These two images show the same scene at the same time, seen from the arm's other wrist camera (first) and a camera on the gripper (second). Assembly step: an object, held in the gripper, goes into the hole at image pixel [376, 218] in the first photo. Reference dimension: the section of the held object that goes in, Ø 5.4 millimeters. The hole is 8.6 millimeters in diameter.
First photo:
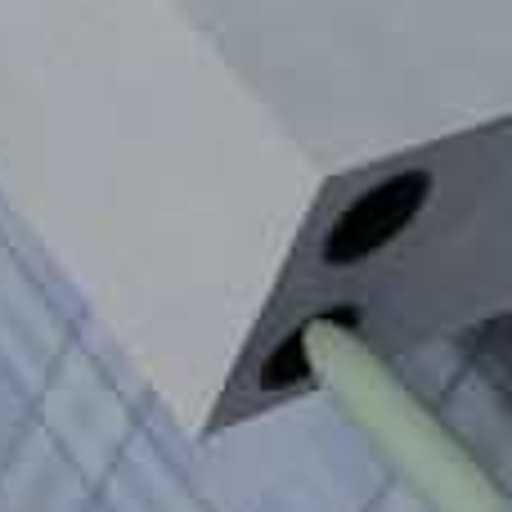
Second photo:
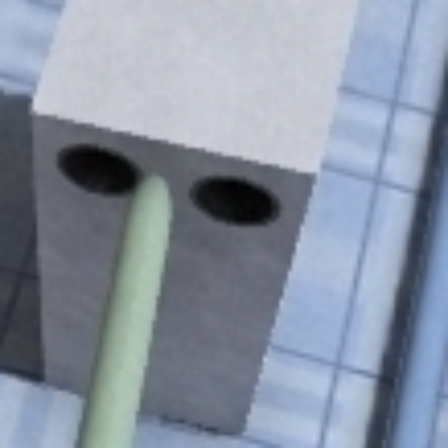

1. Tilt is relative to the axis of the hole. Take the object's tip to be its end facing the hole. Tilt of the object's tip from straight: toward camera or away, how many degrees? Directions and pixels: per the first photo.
Away, 4°
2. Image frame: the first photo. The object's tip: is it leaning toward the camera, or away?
away
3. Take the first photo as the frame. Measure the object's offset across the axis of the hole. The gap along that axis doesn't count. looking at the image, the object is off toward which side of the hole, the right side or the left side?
the left side
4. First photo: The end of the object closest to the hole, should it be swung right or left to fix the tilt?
It should be swung right.
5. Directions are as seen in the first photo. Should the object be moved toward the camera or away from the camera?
toward the camera
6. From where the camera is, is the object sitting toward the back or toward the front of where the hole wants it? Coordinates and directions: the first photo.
back
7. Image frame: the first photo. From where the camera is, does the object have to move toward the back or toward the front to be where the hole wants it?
front
